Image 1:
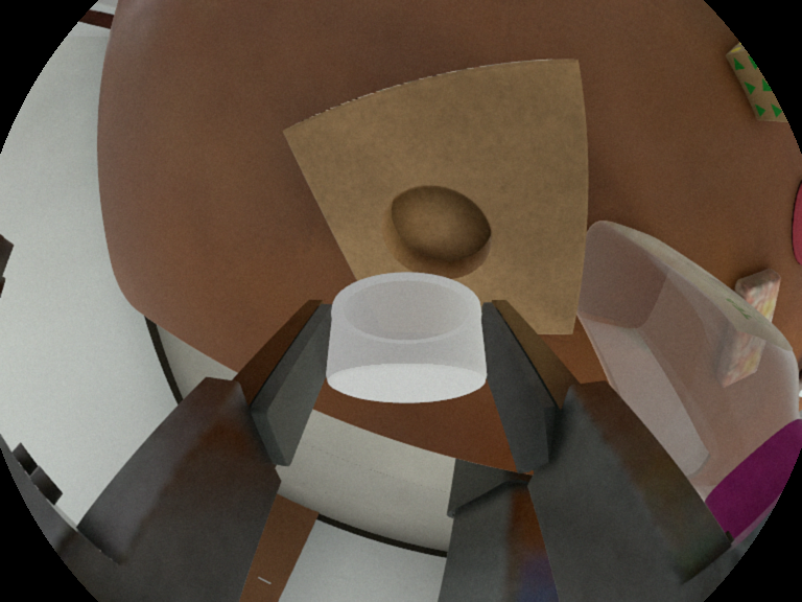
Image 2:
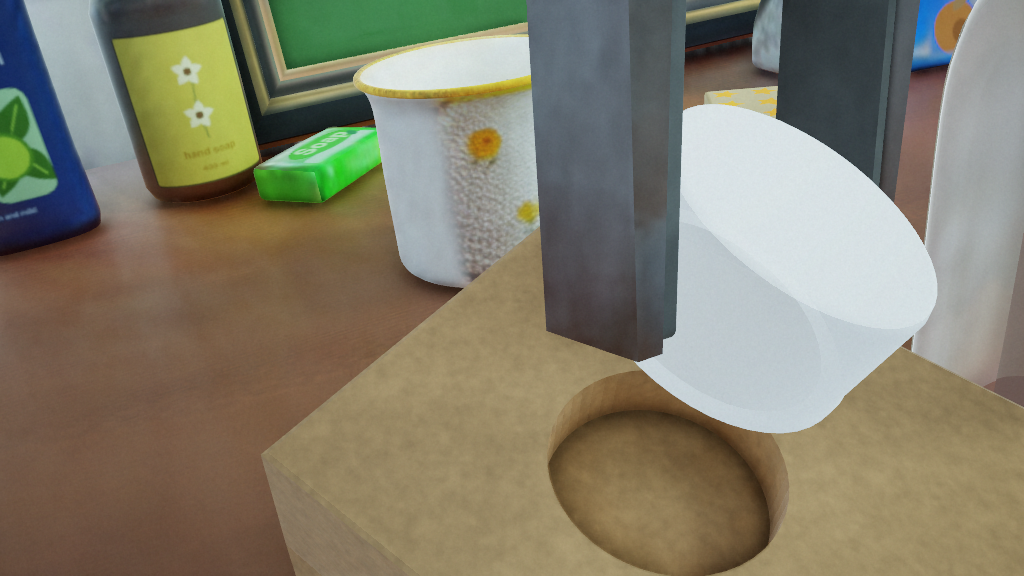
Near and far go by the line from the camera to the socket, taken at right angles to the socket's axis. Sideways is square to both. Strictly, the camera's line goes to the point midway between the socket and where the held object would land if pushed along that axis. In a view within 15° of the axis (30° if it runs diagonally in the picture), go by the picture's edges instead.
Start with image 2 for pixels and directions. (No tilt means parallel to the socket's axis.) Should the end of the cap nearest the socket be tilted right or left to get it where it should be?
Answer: right
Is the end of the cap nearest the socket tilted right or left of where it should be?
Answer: left
